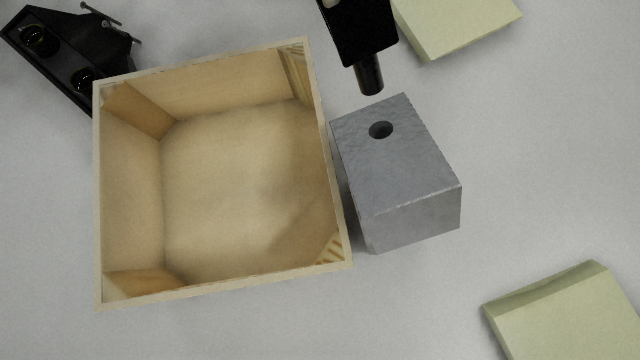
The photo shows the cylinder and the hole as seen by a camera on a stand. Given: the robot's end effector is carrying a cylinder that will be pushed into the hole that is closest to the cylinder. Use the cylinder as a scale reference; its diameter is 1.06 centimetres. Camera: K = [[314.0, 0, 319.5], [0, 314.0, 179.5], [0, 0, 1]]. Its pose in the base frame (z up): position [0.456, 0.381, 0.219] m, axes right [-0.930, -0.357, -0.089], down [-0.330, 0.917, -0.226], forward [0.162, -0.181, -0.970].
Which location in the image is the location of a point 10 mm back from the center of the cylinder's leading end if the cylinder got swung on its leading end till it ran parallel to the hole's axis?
[367, 68]
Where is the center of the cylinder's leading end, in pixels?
[372, 87]
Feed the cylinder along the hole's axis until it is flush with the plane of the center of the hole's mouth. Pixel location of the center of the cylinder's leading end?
[378, 114]
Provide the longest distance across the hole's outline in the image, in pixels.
25 px
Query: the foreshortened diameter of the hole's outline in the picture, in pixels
18 px
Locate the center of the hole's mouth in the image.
[380, 129]
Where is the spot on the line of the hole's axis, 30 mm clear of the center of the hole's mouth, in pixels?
[367, 76]
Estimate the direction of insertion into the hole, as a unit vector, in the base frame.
[-0.35, 0.25, -0.90]
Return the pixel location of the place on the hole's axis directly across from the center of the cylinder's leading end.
[374, 103]
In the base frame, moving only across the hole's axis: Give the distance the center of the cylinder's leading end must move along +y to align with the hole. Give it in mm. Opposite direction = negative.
9
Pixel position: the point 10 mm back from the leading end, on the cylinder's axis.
[367, 68]
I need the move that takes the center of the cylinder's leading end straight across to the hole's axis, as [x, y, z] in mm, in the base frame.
[-3.4, 8.5, 3.7]
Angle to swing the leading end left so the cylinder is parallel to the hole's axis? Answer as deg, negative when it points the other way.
2
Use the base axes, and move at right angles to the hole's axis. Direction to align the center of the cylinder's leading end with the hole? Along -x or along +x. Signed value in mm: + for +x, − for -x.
-3
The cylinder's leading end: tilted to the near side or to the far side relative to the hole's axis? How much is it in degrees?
0°
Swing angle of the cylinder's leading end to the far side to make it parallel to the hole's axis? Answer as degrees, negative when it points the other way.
0
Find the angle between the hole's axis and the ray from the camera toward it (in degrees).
44°
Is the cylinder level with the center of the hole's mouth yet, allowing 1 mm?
no
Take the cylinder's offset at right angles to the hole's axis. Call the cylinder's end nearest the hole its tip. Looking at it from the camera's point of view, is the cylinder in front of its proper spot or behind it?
behind
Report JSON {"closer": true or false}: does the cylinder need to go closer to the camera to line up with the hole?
{"closer": true}
